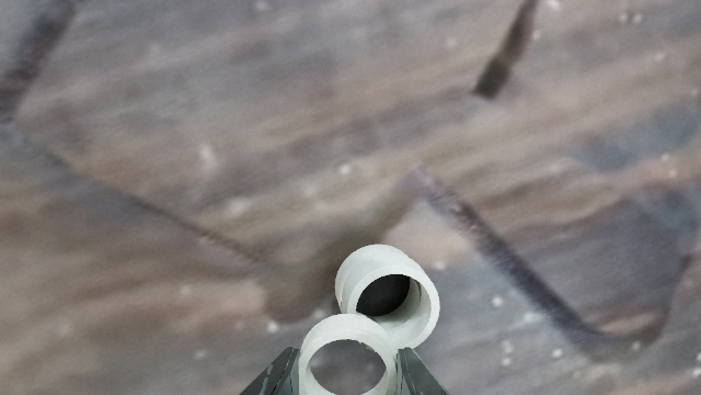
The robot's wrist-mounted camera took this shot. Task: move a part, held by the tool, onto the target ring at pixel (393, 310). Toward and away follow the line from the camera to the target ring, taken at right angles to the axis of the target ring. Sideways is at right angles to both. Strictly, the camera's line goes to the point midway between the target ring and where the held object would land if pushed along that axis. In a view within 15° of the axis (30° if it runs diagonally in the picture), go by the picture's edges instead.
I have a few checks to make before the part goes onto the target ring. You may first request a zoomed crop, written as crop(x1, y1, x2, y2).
crop(160, 85, 470, 395)
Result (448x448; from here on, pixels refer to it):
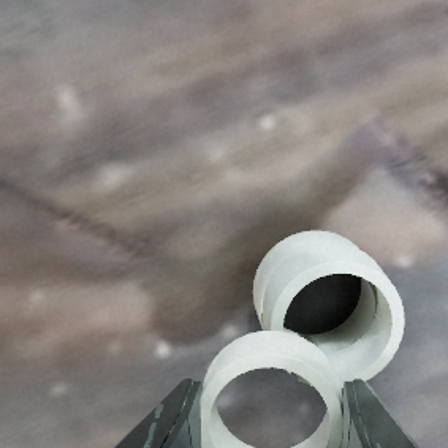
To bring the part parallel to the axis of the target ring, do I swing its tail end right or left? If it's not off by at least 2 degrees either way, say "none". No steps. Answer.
right
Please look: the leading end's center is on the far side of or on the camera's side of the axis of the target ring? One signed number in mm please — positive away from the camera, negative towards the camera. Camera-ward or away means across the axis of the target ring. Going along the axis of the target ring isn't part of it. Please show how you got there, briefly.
Leading end at [271, 396], target ring at [337, 326]
Gap along the axis ≈ 3.2 mm
Pushed straight on, it lands at [269, 387]
Its miss has a component of 30.8 px away from the camera
Scale that way ≈ 5.96 px/mm
Offset = 30.8 / 5.96 = 5.2 mm
Answer: 5.2
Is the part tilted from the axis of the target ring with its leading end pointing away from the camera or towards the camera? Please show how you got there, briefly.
Leading end at [271, 396]
10 mm back along its center line: [269, 424]
If it were straight, that would be at [281, 428]
The difference has a component of 7.5 px towards the camera
At about 6.39 px/mm, that's 7.5 / 6.39 = 1.2 mm
Its tail end leans asin(1.2 / 10) = 7° that way, so its leading end points away from the camera
Answer: away
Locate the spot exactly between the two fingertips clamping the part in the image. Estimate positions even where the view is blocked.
[270, 370]
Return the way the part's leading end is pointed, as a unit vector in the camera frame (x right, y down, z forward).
[0.03, -0.16, 0.99]
